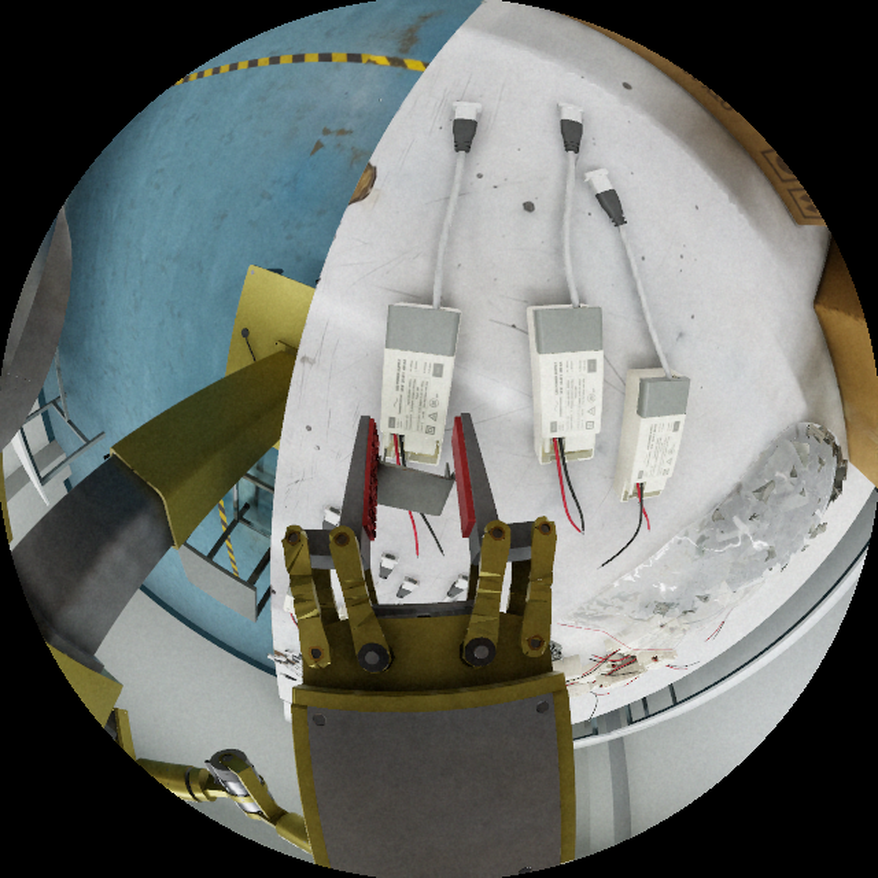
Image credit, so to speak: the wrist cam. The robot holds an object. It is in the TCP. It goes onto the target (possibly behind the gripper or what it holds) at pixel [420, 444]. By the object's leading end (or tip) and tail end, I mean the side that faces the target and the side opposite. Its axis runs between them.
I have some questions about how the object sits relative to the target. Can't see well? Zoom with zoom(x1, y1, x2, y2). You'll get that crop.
zoom(310, 410, 450, 550)
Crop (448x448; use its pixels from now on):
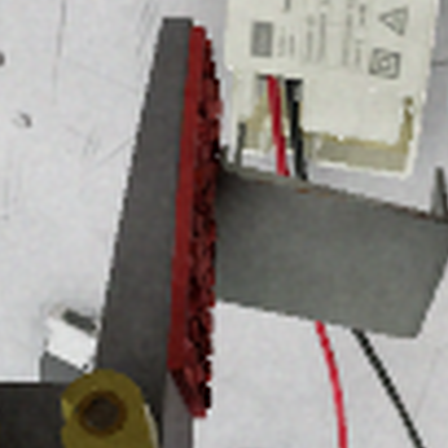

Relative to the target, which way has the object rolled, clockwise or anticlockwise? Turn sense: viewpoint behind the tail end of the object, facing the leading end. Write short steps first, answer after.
Across its leading end, its midline runs from [226, 175] to [424, 219]
Matched to the target, that would run from [224, 192] to [428, 203]
So it's rolled about 11° clockwise
Answer: Clockwise

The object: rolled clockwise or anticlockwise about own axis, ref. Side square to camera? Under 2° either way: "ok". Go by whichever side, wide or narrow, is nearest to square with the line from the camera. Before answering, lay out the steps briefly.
Across its leading end, its midline runs from [226, 175] to [424, 219]
Square to the camera, that would run from [224, 198] to [429, 197]
So it's rolled about 15° clockwise
Answer: Clockwise

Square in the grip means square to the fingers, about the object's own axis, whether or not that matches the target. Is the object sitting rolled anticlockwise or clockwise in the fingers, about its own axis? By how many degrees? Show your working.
Across its leading end, its midline runs from [226, 175] to [424, 219]
Square in the fingers, that would run from [224, 200] to [429, 195]
So it's rolled about 17° clockwise
Answer: 17° clockwise

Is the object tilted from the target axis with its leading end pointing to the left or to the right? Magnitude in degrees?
9° left

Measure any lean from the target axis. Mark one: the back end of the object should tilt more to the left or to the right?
left
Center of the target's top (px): [352, 110]
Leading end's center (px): [326, 198]
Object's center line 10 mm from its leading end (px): [327, 231]
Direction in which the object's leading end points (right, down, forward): [-0.08, -0.45, 0.89]
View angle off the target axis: 31°
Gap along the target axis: 30.8 mm
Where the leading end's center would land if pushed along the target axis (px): [352, 110]
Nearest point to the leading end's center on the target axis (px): [325, 198]
